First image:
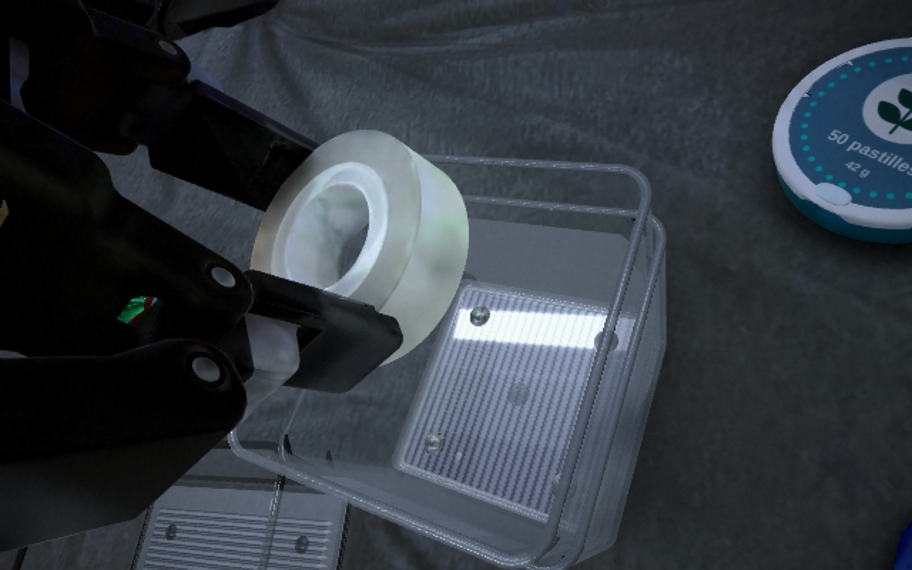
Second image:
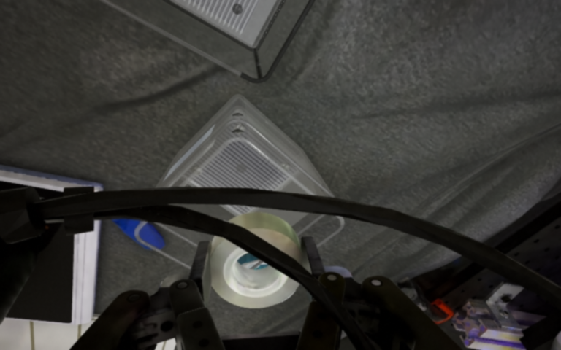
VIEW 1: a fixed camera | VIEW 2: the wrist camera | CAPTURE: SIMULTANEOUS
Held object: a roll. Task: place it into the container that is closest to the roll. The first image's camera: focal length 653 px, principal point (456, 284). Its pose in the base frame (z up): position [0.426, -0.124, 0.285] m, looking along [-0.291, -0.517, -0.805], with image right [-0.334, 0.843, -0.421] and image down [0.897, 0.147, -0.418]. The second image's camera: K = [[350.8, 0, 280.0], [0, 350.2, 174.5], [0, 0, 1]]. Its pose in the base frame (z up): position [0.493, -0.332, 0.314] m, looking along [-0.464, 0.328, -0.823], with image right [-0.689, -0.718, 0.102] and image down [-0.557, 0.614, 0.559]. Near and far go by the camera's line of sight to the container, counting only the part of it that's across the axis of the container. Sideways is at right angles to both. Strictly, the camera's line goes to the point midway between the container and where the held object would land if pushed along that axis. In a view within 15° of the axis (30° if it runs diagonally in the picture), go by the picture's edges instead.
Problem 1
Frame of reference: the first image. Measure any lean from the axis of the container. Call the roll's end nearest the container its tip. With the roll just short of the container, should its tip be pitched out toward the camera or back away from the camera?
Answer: Back away from the camera

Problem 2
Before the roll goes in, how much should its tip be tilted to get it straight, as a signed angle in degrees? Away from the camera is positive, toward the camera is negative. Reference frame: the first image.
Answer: +4°

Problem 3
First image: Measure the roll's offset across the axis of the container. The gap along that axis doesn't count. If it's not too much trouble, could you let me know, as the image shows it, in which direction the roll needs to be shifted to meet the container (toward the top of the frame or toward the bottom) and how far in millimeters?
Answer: Toward the bottom of the frame, 3 mm

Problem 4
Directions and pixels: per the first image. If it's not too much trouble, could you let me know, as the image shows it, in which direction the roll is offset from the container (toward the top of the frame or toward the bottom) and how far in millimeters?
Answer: Toward the top of the frame, 3 mm

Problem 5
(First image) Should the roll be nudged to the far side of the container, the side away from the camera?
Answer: No

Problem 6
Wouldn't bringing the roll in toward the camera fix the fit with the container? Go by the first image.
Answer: Yes
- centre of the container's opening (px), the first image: (423, 315)
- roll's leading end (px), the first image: (380, 261)
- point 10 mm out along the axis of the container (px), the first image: (405, 300)
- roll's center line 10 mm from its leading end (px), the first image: (352, 248)
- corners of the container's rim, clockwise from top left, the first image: (353, 155), (649, 172), (533, 568), (223, 441)
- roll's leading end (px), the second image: (256, 251)
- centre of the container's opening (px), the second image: (242, 230)
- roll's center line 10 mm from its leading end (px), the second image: (256, 261)
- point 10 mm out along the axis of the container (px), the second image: (242, 241)
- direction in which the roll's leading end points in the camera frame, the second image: [-0.09, -0.38, 0.92]
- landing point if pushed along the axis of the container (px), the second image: (254, 230)
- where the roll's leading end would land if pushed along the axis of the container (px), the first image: (415, 292)
